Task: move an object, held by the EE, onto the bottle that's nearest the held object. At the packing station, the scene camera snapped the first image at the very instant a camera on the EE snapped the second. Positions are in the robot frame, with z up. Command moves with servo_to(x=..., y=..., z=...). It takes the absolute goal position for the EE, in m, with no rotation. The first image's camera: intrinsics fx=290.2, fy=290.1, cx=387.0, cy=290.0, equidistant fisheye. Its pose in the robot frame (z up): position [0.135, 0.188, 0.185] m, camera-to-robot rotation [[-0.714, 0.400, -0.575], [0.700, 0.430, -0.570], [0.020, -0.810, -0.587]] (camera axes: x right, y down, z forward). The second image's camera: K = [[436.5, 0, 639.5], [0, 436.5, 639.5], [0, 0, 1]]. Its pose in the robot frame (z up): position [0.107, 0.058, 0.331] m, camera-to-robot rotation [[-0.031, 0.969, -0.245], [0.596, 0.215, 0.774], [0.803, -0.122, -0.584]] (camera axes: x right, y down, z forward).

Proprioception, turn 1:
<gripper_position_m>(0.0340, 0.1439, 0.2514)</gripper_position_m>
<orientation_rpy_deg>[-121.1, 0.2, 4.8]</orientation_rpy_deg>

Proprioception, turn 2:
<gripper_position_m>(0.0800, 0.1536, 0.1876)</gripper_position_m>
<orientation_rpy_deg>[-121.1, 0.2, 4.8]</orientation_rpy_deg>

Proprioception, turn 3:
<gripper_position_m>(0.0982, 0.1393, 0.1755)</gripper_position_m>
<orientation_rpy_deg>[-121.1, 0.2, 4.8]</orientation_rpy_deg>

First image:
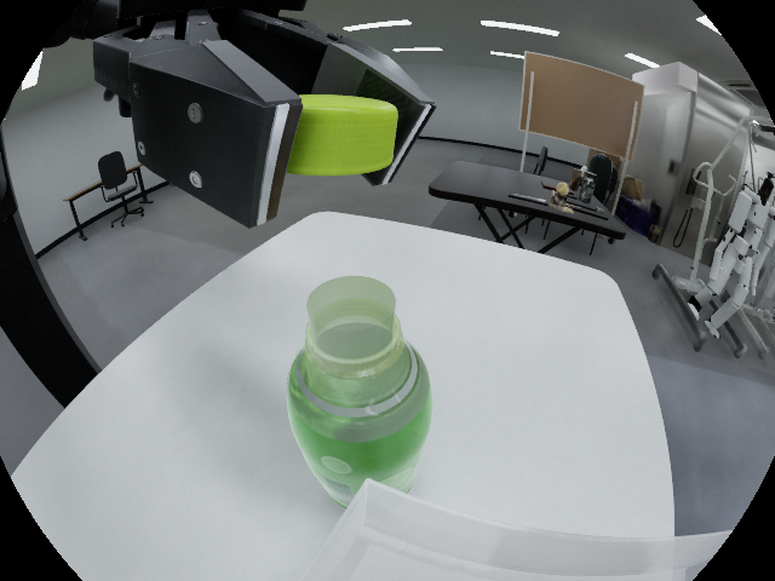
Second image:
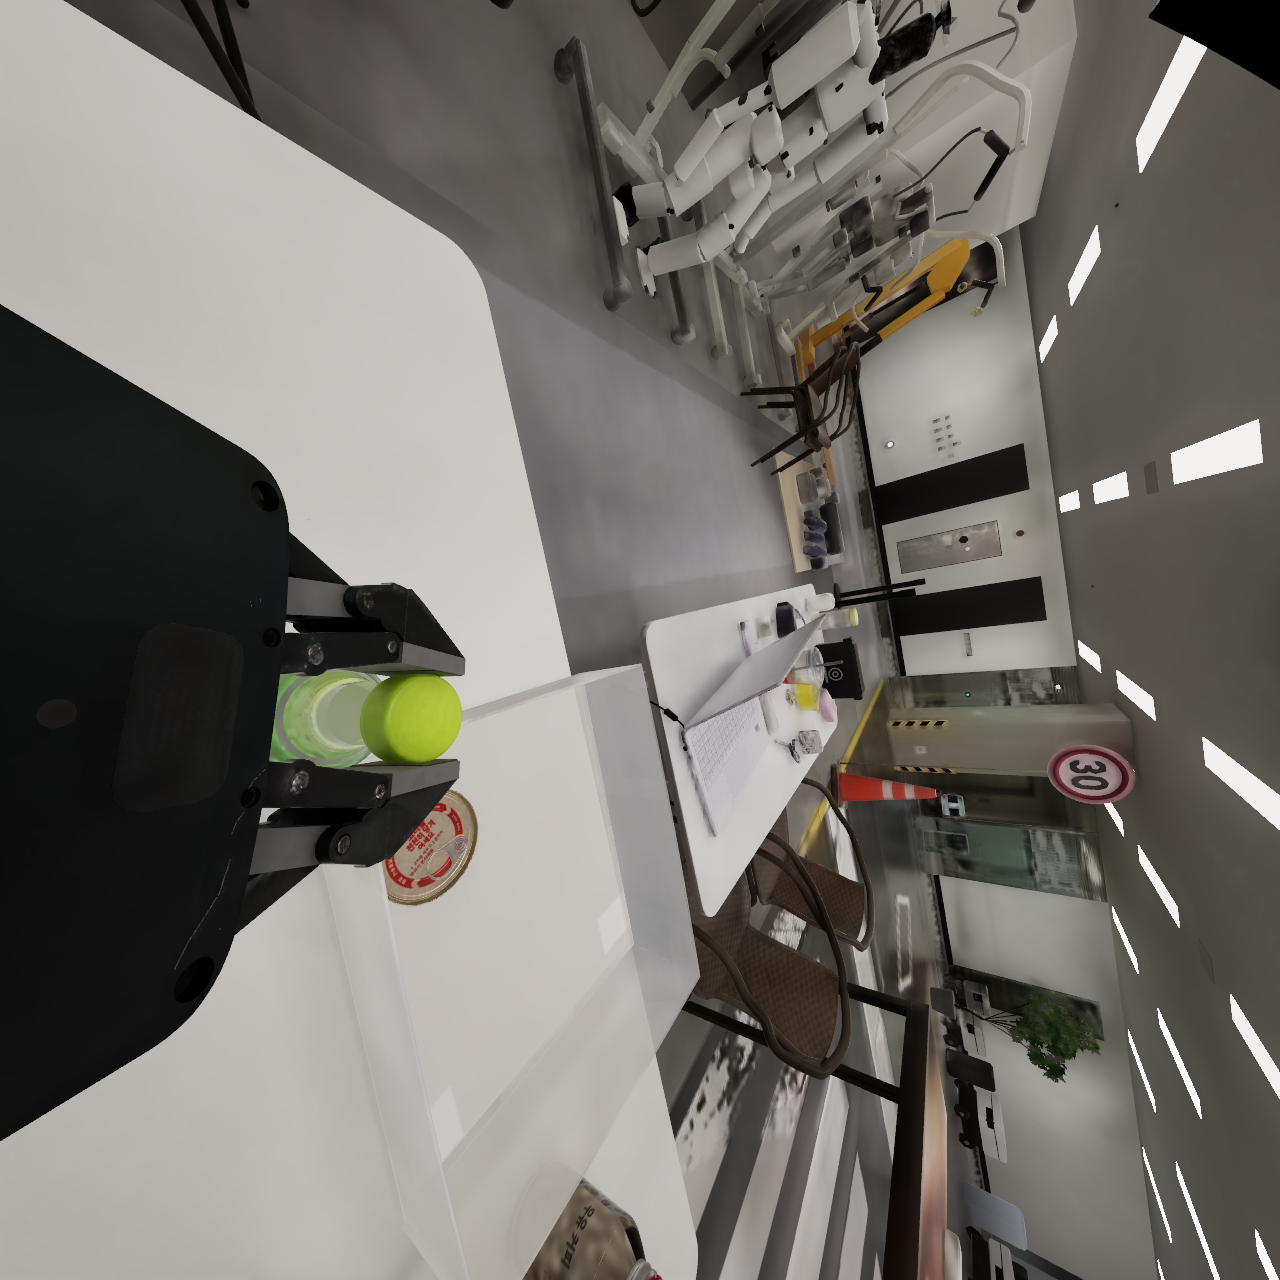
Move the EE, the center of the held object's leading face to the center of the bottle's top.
servo_to(x=0.0953, y=0.1422, z=0.1347)
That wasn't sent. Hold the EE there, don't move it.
servo_to(x=0.0982, y=0.1393, z=0.1755)
